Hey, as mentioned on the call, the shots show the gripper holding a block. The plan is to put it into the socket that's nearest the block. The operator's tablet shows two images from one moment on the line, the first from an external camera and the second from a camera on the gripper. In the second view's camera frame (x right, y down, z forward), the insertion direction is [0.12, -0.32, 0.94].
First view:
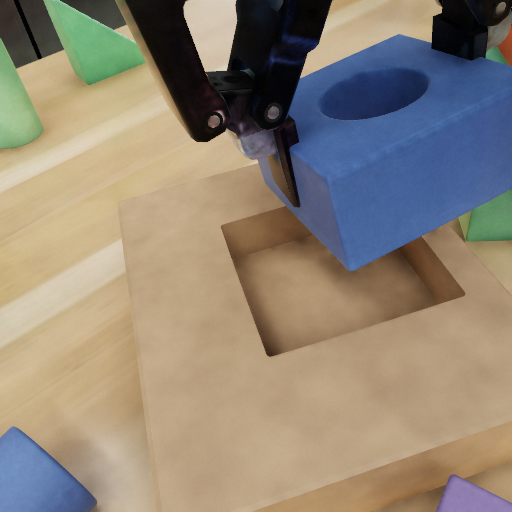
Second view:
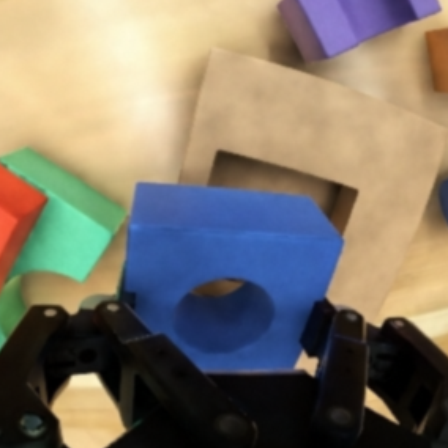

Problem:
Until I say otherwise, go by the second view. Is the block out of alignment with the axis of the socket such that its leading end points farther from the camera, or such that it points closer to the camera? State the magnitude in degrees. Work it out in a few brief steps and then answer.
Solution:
If it were straight, the block would be seen about 26° from end-on
It's seen about 35° from end-on
Its tail end leans 35 - 26 = 9° farther from the camera, so its leading end points closer to the camera
=> closer, 9 degrees
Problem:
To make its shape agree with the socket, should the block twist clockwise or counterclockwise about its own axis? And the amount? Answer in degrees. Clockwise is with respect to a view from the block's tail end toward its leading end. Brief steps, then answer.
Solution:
Across its leading end, its midline runs from (130, 258) to (291, 267)
Matched to the socket, that would run from (131, 249) to (287, 276)
So it's rolled about 8° counterclockwise
=> clockwise, 8 degrees
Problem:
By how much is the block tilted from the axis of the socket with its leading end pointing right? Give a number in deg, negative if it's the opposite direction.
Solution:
-3
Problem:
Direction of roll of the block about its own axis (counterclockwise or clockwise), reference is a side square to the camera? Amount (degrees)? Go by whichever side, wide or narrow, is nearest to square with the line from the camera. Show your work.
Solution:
Across its leading end, its midline runs from (130, 258) to (291, 267)
Square to the camera, that would run from (133, 280) to (293, 246)
So it's rolled about 18° clockwise
=> clockwise, 18 degrees
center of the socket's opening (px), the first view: (330, 256)
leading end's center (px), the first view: (383, 181)
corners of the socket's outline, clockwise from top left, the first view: (219, 224), (376, 180), (469, 294), (267, 359)
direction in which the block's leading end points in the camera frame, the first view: [0.29, 0.74, 0.61]
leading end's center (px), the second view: (213, 264)
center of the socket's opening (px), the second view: (268, 240)
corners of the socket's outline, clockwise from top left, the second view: (215, 148), (359, 189), (308, 316), (177, 288)
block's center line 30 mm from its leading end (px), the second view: (222, 307)
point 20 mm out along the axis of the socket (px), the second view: (275, 257)
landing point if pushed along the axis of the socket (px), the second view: (212, 244)
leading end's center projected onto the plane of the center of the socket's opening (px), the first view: (381, 223)
